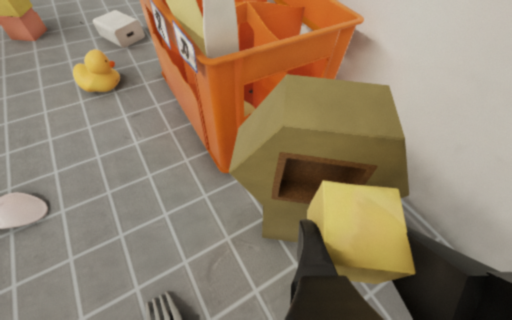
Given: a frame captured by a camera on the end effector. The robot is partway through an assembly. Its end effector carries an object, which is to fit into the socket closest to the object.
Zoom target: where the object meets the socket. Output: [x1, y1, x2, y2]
[202, 10, 512, 320]
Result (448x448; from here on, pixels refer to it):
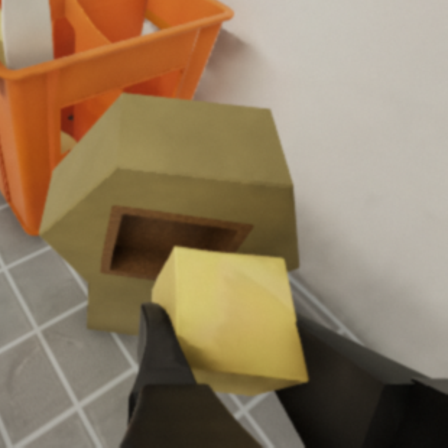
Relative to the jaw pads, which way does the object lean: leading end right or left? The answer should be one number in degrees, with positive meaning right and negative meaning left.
6
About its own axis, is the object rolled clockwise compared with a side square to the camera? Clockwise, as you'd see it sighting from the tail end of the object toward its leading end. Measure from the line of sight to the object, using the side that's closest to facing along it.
yes
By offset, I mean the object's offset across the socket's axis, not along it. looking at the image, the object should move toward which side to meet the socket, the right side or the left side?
the left side
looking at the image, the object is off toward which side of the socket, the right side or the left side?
the right side
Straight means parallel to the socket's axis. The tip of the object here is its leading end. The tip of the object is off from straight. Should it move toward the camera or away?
away
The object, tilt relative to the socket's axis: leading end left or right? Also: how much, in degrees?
0°
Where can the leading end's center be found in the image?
[210, 273]
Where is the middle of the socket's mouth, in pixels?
[167, 252]
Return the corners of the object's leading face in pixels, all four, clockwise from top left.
[174, 244], [287, 256], [238, 296], [150, 287]
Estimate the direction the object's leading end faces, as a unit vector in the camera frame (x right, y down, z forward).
[0.10, -0.84, 0.53]
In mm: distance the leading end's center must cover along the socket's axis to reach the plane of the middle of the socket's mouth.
9.8 mm
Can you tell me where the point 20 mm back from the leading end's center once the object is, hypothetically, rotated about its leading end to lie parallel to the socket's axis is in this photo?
[216, 331]
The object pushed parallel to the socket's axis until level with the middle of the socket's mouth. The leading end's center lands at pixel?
[207, 249]
